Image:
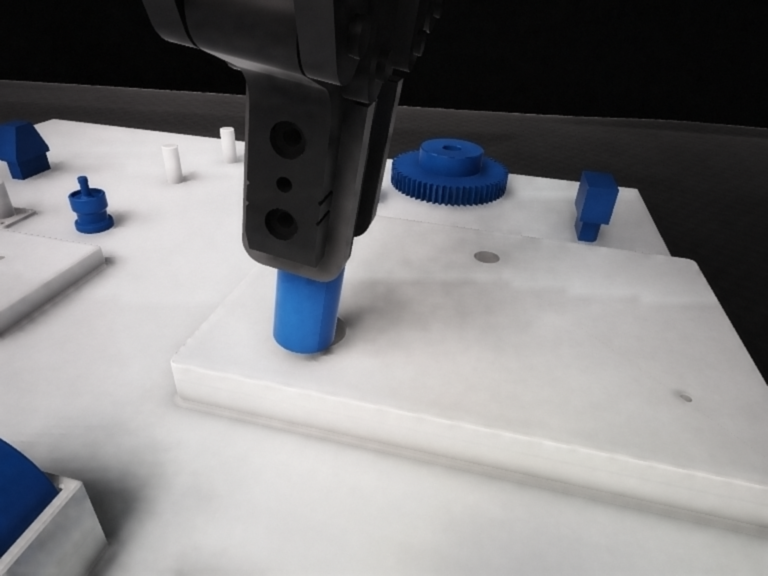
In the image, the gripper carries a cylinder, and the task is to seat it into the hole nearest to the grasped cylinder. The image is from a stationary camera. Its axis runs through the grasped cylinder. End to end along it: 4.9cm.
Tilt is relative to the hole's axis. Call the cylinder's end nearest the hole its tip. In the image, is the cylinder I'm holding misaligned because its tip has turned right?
No
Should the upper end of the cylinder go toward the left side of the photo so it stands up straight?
Yes
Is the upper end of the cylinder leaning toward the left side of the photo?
No
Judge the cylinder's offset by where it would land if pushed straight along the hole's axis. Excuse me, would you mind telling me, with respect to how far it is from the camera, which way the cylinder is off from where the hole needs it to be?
Too near the camera
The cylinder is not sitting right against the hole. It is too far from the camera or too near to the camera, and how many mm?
Too near to the camera, by 6.4 mm.
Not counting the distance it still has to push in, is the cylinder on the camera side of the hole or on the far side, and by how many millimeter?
On the camera side, 6.4 mm.
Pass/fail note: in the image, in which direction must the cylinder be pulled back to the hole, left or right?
Right
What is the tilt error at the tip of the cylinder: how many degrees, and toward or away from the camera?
3° away from the camera
